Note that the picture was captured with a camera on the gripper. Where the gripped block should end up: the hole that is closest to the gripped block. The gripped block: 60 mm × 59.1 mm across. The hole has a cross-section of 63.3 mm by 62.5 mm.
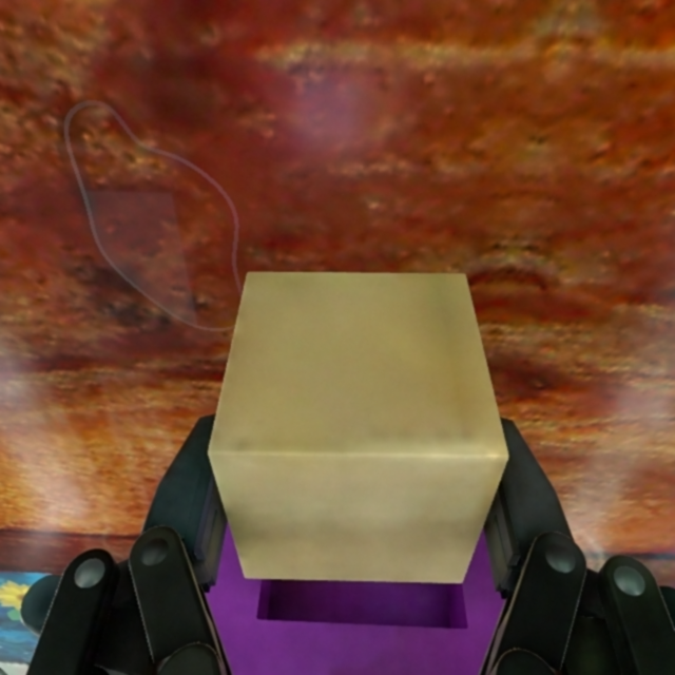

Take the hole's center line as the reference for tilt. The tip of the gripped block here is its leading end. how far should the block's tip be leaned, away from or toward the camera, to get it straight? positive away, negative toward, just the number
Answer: -3.2°
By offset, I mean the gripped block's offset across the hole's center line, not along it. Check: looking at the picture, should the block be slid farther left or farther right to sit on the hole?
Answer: Farther right
